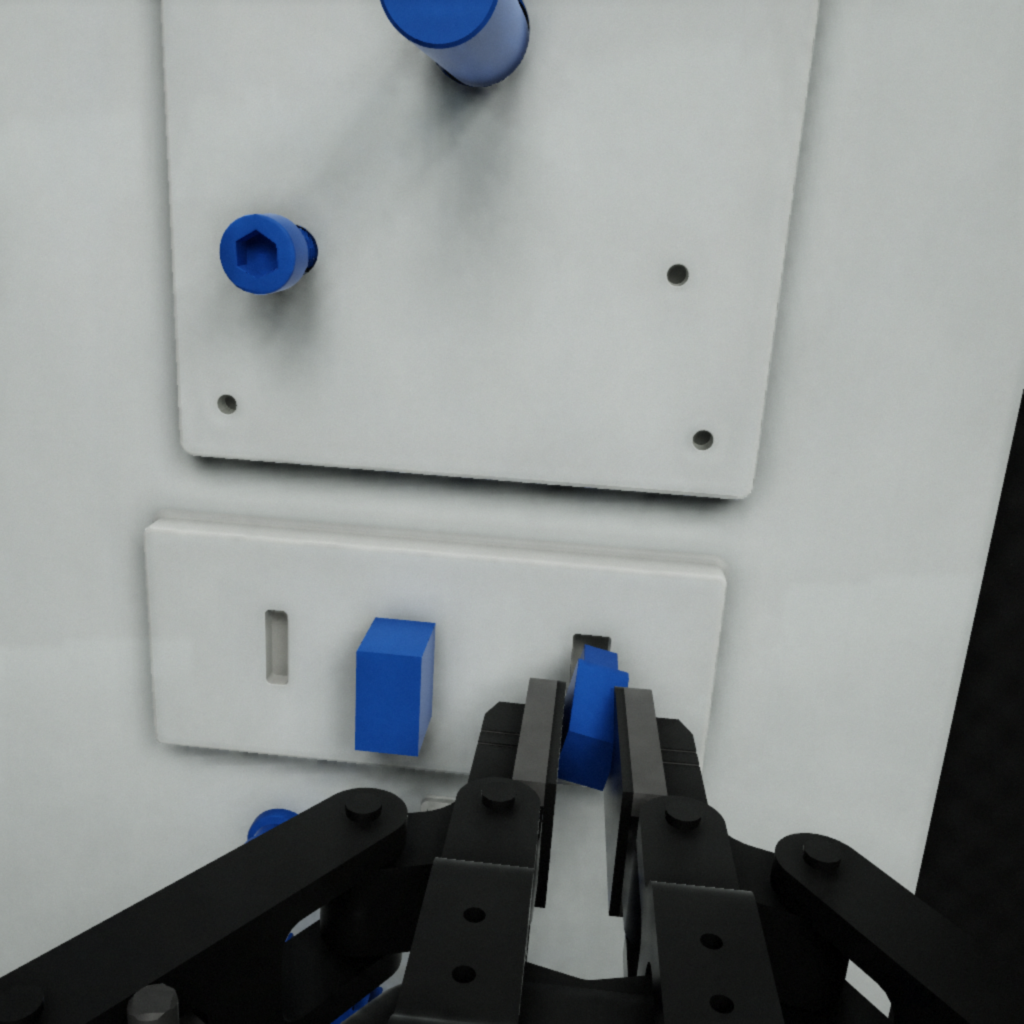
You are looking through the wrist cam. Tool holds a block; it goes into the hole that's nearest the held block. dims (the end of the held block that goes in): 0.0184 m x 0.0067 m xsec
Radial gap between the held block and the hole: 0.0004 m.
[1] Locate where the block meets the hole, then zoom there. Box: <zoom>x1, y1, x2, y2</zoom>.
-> <zoom>480, 600, 680, 800</zoom>
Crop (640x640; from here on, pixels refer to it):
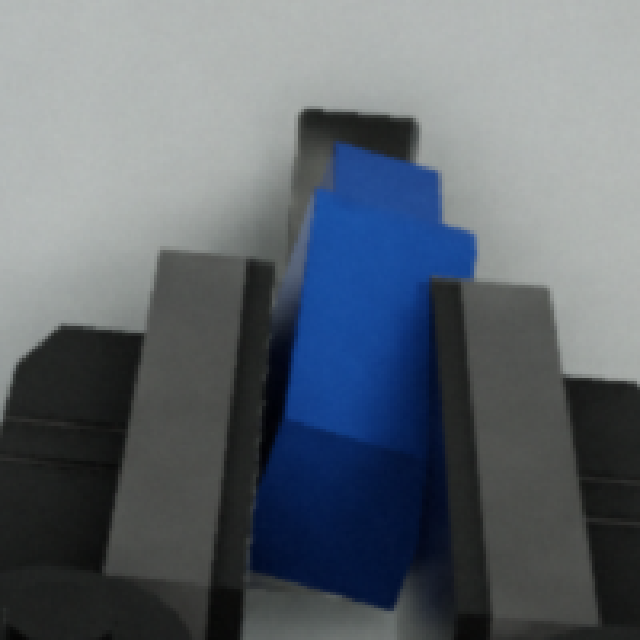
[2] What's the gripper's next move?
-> Twist the block 14° counterclockwise, as seen from its tail end. Then push it straight in.
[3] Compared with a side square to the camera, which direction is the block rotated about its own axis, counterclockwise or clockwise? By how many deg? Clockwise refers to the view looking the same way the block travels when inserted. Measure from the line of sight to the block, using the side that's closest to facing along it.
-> 16° clockwise
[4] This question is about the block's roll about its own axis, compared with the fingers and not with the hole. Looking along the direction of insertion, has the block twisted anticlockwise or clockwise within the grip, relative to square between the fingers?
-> clockwise
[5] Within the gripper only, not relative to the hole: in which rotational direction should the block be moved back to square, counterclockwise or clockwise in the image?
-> Counterclockwise
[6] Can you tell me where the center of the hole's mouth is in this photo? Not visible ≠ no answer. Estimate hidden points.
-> (348, 256)
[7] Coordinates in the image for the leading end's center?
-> (343, 284)
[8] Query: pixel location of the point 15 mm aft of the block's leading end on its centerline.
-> (340, 412)
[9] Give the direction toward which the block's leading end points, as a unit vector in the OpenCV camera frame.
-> [0.08, -0.32, 0.94]
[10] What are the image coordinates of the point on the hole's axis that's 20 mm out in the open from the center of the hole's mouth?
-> (341, 416)
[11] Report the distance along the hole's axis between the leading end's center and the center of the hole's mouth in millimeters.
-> 3.7 mm
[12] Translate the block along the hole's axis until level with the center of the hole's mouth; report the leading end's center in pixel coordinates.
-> (344, 257)
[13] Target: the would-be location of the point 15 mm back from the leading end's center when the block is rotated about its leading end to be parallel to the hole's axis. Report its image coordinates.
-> (338, 405)
